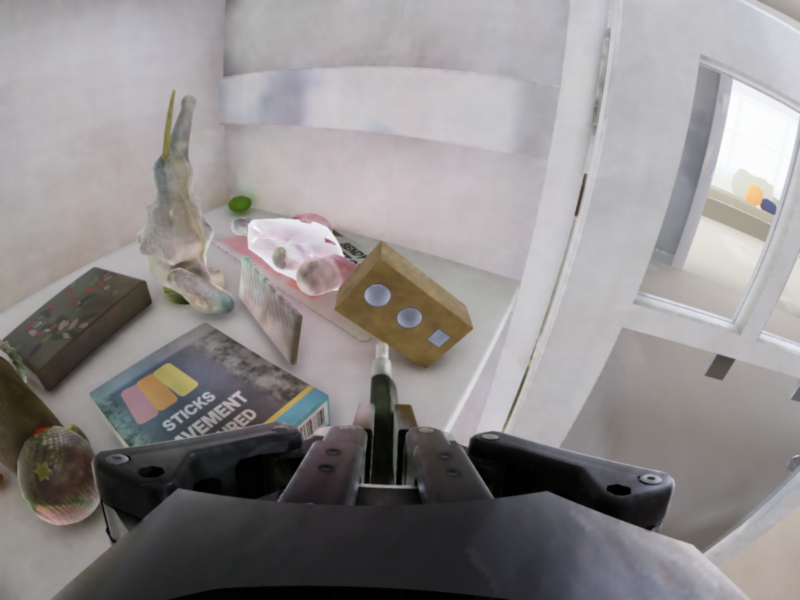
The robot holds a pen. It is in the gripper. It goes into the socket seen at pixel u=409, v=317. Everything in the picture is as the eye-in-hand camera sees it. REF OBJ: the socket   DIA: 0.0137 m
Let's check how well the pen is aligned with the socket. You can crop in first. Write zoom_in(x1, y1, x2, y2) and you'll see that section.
zoom_in(330, 260, 470, 400)
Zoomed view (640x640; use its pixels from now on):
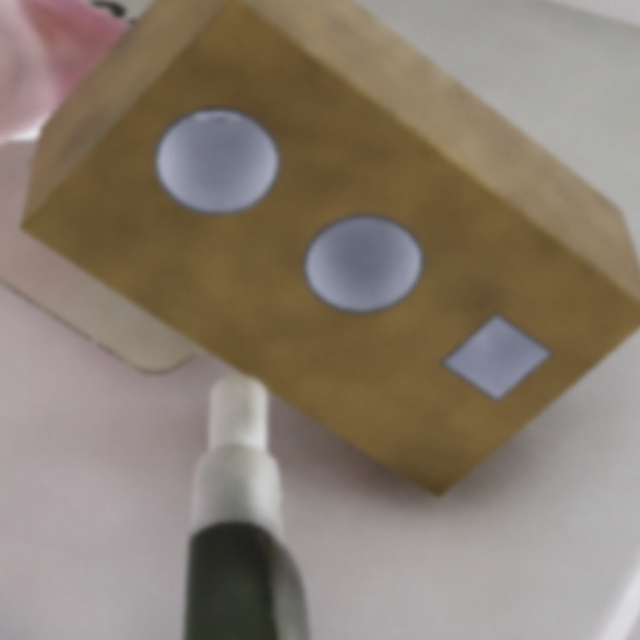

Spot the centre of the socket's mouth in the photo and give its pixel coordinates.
(363, 265)

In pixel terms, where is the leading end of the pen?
(238, 392)

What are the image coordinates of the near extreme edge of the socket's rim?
(362, 217)

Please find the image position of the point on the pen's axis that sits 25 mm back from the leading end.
(238, 573)

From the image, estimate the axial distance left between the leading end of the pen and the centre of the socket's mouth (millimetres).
23.3 mm

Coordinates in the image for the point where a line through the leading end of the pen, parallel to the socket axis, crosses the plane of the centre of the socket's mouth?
(238, 269)

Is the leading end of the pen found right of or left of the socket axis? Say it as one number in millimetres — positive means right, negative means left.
-15.1

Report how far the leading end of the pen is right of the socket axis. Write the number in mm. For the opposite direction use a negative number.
-15.1

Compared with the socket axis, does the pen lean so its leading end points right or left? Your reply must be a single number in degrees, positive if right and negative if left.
1

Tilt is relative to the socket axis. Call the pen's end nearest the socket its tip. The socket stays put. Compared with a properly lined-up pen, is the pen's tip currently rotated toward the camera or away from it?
The tip is rotated 7° toward the camera.

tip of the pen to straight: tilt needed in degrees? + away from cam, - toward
+7°

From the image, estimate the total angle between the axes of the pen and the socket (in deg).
7°
